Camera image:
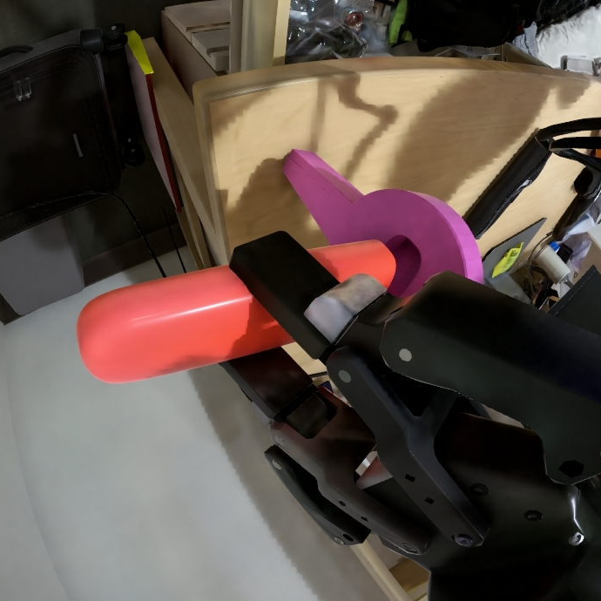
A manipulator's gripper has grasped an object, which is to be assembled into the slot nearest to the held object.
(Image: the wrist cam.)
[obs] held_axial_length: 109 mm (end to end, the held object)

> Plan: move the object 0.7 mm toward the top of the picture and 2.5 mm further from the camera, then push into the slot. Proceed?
Not yet. That move goes the wrong way. Swing the object's tail end 2.7 degrees toward the top of the picture and 4.1 degrees nearer to the camera, pivoting on its leading end. Move the object 0.7 mm toward the top of the picture and 2.5 mm nearer to the camera. Then slide it straight in.
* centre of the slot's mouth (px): (385, 278)
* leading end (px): (363, 284)
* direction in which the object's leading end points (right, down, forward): [0.76, -0.15, 0.63]
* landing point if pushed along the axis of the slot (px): (381, 281)
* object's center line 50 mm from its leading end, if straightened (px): (261, 302)
